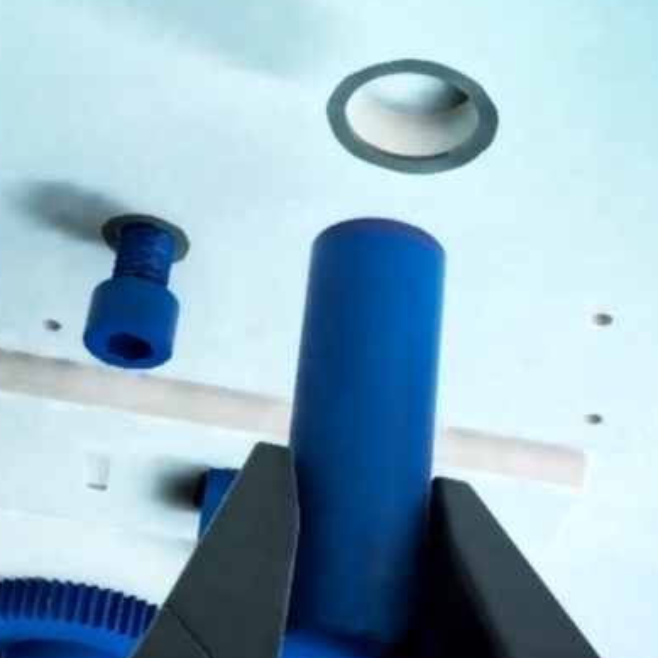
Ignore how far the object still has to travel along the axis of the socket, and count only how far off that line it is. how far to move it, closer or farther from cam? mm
farther, 3.4 mm
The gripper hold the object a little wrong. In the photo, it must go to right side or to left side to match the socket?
Right side
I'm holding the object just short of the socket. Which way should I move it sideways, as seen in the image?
Right.
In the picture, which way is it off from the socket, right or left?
left
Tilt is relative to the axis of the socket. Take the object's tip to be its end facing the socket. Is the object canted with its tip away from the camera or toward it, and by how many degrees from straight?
Tip toward the camera, 3°
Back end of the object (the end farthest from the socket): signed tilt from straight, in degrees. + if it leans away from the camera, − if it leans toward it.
3°
